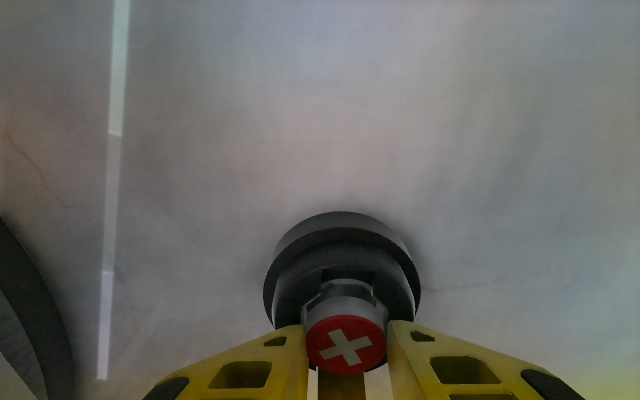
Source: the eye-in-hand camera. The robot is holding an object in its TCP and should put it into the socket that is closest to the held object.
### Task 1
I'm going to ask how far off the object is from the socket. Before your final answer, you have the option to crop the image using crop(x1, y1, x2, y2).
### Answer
crop(240, 190, 440, 390)
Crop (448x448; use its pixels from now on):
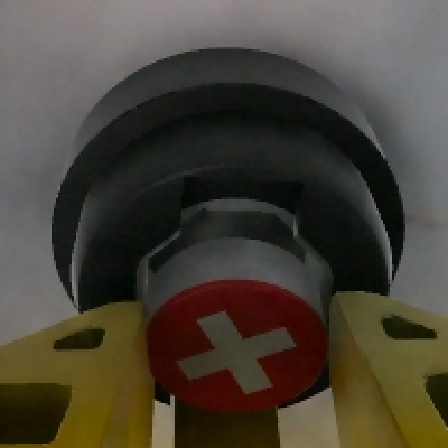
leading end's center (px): (232, 301)
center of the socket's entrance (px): (233, 288)
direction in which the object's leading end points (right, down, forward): [0.02, -0.45, 0.89]
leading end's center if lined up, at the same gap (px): (235, 304)
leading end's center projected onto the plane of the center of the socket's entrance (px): (231, 285)
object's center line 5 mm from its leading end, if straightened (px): (235, 330)
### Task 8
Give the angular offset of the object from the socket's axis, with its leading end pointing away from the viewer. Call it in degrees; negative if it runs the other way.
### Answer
-6.1
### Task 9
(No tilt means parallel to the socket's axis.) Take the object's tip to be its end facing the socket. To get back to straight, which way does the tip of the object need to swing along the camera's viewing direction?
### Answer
Away from the camera
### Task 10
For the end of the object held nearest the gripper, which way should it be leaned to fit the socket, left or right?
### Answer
right
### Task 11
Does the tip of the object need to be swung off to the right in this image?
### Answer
No.
